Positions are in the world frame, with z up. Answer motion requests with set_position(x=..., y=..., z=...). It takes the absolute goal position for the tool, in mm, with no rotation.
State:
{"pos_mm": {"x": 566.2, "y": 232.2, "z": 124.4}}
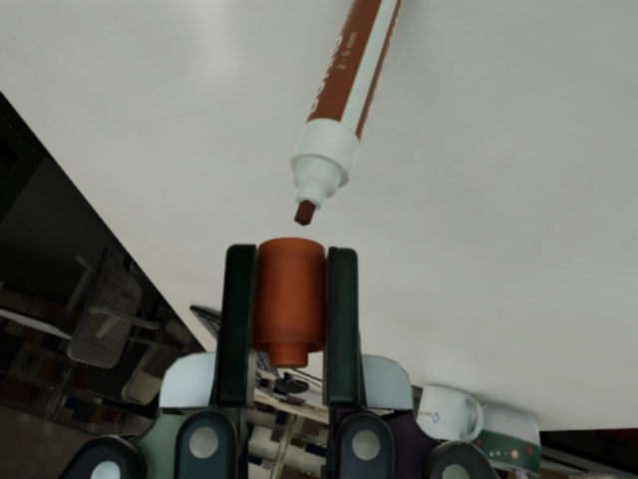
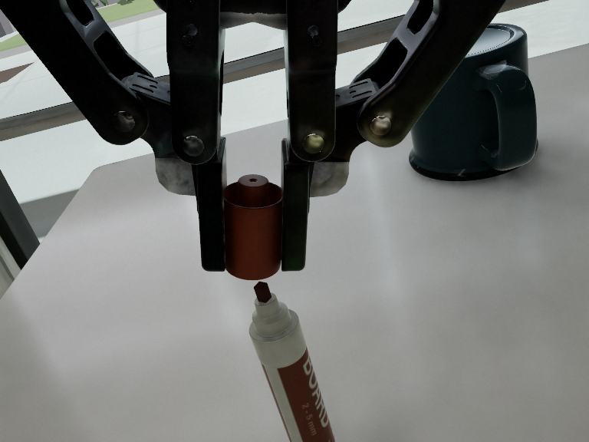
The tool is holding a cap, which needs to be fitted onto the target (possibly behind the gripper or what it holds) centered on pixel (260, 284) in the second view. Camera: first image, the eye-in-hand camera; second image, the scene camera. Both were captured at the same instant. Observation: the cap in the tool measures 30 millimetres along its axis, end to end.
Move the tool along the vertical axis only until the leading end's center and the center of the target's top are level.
set_position(x=566.2, y=232.2, z=115.9)
